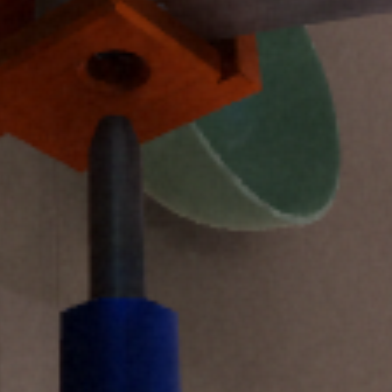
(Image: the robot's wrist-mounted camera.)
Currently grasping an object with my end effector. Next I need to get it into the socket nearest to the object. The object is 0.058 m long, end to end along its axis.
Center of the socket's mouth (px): (114, 71)
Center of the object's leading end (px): (114, 121)
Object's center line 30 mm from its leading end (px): (118, 370)
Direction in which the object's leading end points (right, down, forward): [0.00, -0.96, 0.29]
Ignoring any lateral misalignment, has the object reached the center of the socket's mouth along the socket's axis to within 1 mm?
No
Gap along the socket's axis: 3.7 mm
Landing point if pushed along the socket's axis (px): (113, 94)
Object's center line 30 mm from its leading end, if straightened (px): (118, 370)
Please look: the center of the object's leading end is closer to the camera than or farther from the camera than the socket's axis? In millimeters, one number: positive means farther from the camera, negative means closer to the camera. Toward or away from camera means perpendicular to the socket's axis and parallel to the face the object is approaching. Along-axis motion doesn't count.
4.7
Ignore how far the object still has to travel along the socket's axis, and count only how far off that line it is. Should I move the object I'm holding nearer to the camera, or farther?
I should move it nearer.
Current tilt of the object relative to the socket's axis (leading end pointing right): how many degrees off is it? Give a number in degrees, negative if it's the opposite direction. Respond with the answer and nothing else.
0
